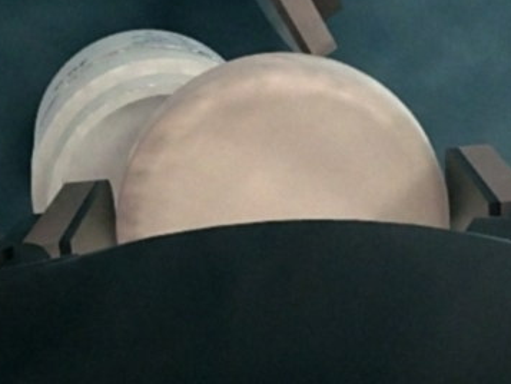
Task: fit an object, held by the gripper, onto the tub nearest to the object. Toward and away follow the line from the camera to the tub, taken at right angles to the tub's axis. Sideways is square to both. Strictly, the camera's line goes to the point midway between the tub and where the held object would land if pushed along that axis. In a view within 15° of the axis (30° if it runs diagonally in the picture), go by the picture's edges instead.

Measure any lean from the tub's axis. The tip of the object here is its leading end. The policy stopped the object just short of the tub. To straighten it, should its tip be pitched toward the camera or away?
Its tip should be pitched toward the camera.
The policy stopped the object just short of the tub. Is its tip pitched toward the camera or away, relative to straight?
Its tip is pitched away from the camera.
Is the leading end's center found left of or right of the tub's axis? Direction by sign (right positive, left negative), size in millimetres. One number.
+16.1
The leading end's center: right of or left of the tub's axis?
Right
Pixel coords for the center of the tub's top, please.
(173, 204)
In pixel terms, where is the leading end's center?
(282, 211)
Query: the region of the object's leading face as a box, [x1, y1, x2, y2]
[120, 51, 443, 358]
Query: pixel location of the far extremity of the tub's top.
(228, 302)
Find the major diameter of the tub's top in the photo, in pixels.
247 px
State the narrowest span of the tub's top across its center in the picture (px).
229 px
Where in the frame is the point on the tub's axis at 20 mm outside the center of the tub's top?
(188, 241)
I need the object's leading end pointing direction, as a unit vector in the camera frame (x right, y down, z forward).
[-0.04, -0.30, 0.95]
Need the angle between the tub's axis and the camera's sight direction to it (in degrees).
19°
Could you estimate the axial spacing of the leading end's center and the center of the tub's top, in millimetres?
12.0 mm
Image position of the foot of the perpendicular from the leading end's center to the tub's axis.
(182, 225)
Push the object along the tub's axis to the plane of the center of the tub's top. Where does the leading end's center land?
(268, 191)
